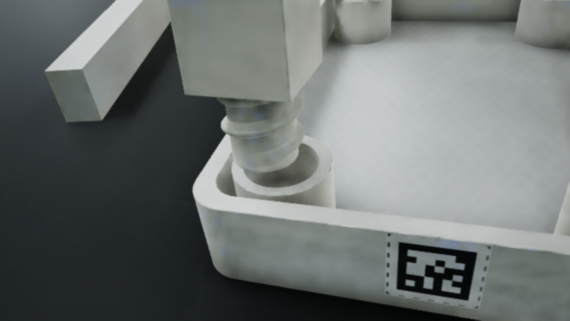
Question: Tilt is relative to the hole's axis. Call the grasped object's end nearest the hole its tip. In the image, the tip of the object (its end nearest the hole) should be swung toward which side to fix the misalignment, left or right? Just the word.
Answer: right
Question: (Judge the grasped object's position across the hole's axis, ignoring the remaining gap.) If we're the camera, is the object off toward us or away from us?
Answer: toward us
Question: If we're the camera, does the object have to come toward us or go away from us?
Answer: away from us
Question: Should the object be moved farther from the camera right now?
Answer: Yes
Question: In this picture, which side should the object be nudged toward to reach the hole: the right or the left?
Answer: It should be nudged toward the right.
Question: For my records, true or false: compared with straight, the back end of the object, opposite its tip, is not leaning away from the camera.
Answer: False
